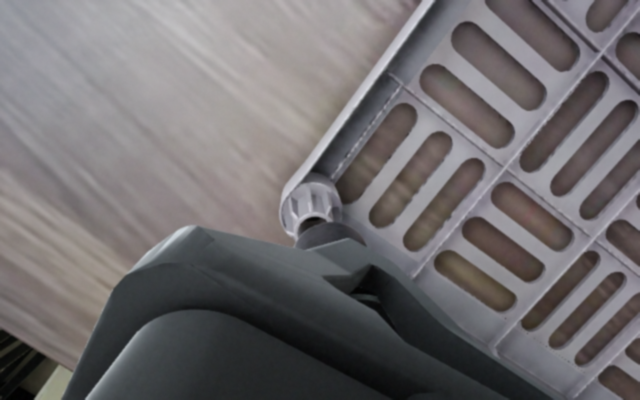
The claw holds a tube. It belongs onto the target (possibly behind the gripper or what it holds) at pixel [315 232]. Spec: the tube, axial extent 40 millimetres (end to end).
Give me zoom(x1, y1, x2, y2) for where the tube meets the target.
zoom(290, 190, 400, 300)
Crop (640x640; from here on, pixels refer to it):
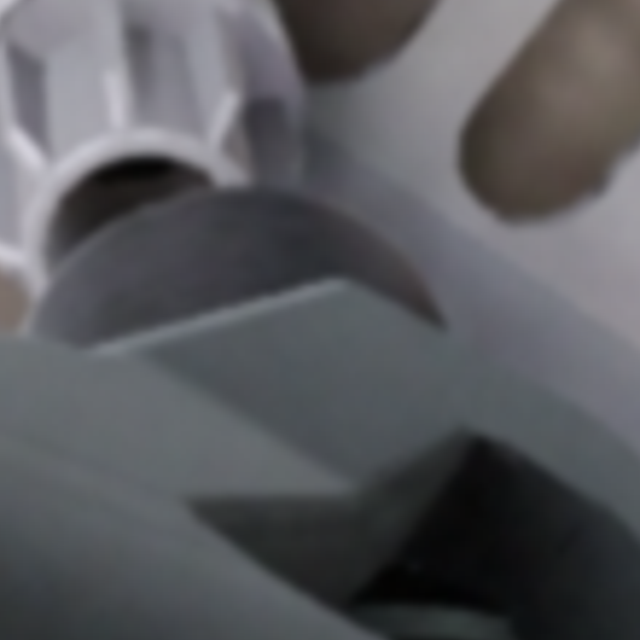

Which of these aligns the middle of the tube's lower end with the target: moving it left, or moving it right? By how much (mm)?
left, 2.8 mm

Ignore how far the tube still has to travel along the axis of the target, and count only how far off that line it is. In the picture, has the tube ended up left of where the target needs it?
No

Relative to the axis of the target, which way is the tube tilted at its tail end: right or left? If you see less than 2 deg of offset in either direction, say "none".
none

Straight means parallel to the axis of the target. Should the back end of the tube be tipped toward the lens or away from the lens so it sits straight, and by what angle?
Toward the lens, 7°

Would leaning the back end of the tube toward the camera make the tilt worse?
No

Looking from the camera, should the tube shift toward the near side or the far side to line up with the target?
Near side

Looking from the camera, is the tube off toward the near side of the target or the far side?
Far side
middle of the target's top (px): (148, 248)
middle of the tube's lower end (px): (226, 365)
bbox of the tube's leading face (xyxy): [11, 172, 437, 545]
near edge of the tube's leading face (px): (184, 178)
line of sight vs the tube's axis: 32 deg
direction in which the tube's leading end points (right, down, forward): [-0.11, -0.41, 0.91]
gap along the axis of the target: 15.0 mm
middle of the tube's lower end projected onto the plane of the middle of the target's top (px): (199, 257)
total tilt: 7 deg
